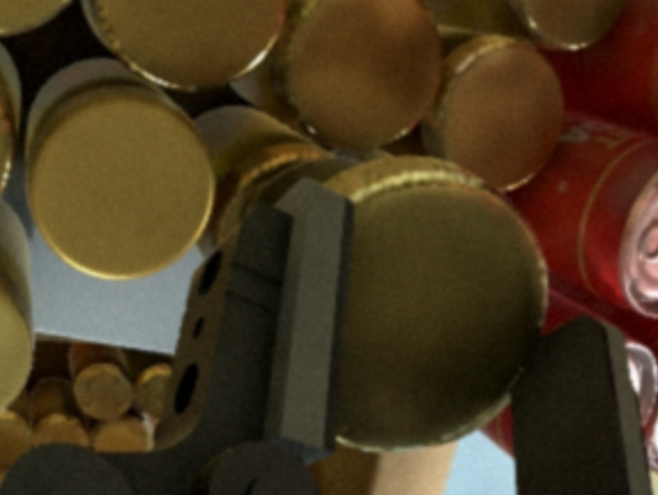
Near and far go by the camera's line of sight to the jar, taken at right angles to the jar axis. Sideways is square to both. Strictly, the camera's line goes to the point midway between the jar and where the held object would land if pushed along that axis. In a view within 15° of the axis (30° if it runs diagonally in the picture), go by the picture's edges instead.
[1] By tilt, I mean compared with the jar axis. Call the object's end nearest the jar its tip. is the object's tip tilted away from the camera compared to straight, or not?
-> yes
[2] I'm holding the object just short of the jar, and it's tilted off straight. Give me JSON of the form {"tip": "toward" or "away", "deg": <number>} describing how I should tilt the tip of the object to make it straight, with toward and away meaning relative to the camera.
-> {"tip": "toward", "deg": 6.4}
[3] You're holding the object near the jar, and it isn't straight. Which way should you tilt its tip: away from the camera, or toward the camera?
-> toward
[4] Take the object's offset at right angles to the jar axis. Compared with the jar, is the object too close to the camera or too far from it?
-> Too close
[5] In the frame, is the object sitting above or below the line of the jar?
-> Above
